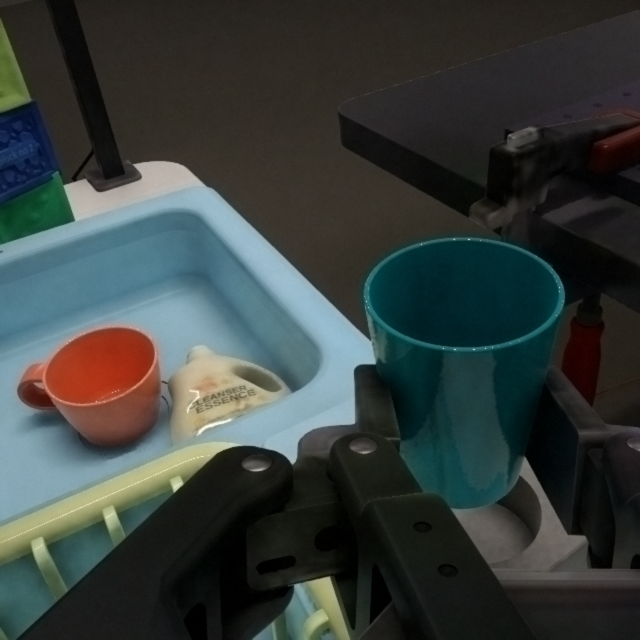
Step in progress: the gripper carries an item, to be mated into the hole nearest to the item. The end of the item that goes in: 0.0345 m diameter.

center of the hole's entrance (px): (474, 507)
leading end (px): (457, 461)
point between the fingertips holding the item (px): (450, 399)
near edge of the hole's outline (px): (473, 563)
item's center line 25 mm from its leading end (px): (459, 387)
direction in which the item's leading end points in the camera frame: [0.10, 0.79, 0.60]
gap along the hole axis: 28.7 mm
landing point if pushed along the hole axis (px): (456, 531)
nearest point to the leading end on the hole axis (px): (477, 436)
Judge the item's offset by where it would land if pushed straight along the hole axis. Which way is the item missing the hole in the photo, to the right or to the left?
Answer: It's missing it to the left.
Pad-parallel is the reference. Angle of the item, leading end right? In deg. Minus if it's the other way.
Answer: +6
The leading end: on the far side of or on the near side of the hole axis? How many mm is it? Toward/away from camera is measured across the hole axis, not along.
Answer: near side, 8.8 mm
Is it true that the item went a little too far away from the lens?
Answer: No
